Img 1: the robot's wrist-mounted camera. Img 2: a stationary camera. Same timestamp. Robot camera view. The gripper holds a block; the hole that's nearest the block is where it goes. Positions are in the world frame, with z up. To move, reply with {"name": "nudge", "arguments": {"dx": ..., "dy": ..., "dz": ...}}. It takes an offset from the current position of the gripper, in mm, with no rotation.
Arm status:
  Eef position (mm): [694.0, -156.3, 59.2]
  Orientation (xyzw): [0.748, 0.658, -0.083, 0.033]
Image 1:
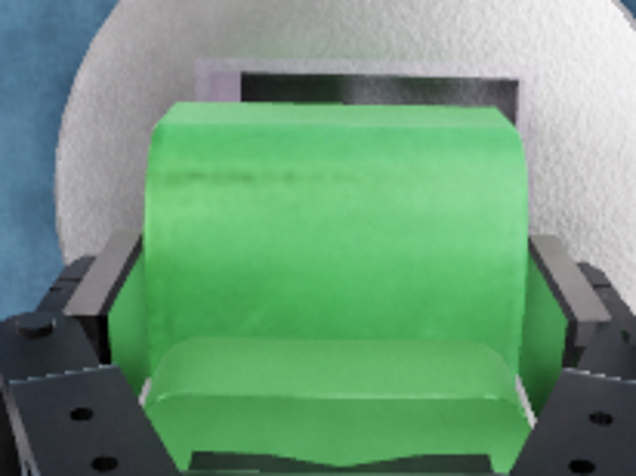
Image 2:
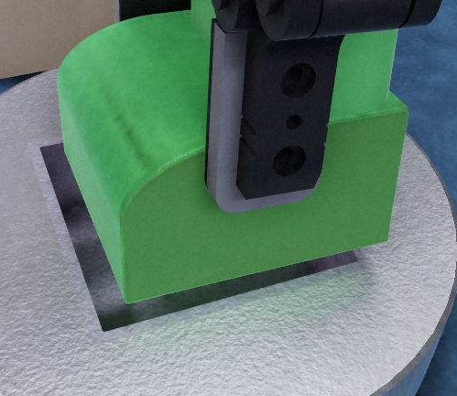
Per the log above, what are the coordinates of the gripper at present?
[694.0, -156.3, 59.2]
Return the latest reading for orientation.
[0.748, 0.658, -0.083, 0.033]
